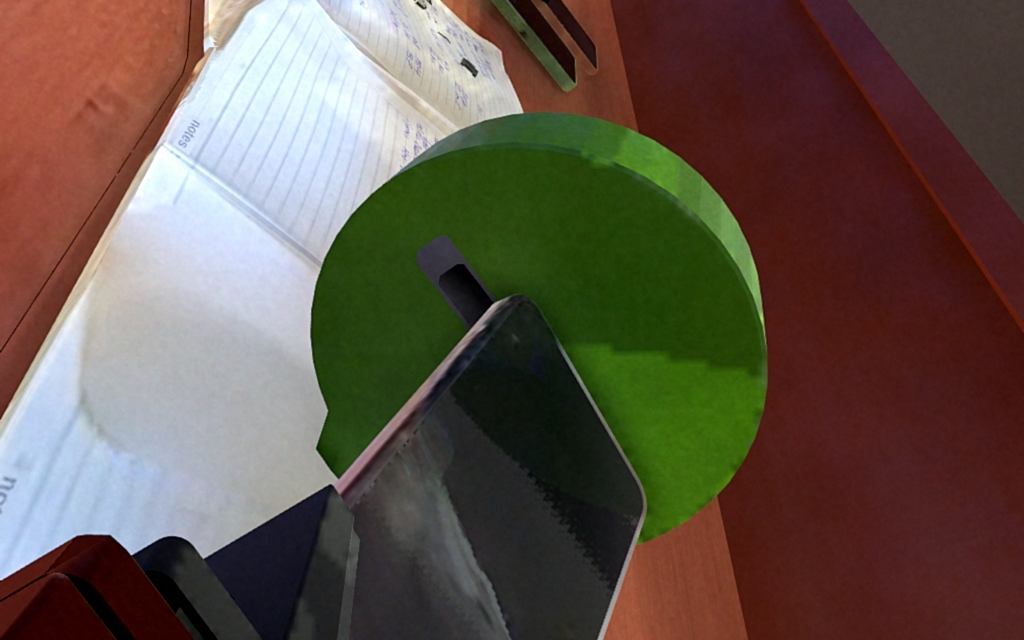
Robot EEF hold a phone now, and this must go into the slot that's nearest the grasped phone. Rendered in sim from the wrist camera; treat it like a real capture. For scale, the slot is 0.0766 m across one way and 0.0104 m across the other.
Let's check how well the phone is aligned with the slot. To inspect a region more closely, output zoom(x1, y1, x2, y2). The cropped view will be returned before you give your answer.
zoom(370, 110, 900, 640)
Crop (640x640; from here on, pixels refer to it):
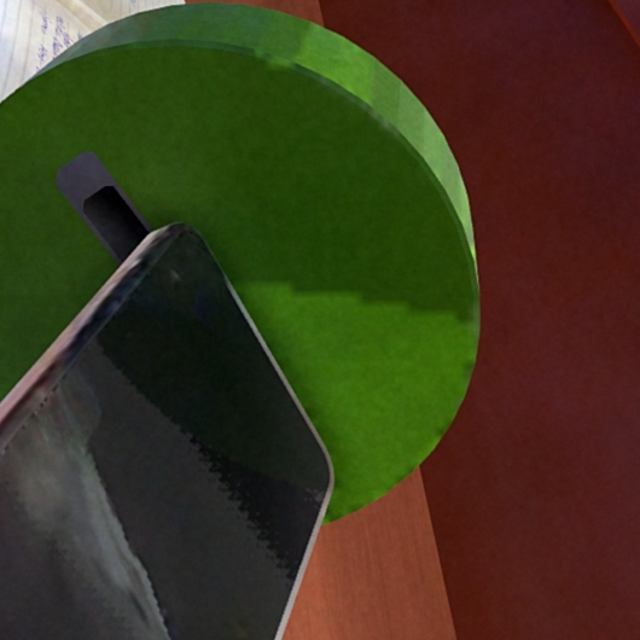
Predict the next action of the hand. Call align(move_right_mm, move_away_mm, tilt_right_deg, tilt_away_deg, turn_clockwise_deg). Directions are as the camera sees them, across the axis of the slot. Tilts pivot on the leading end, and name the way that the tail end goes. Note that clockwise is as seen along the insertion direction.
align(-16.7, 0.3, 7, -3, -6)
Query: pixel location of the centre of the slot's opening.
x=189, y=317
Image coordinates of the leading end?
x=251, y=349
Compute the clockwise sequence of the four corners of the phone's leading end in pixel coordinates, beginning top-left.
x=165, y=236, x=197, y=222, x=334, y=458, x=301, y=467
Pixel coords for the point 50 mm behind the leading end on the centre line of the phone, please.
x=182, y=475
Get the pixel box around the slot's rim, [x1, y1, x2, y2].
[77, 182, 295, 441]
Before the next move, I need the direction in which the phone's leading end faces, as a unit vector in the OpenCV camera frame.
[0.34, -0.42, 0.84]
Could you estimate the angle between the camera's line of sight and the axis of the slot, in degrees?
30.5 degrees
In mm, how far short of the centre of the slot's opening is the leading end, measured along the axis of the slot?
5 mm
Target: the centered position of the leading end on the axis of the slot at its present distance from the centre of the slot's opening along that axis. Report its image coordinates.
x=185, y=327
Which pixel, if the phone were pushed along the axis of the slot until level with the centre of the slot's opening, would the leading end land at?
x=254, y=339
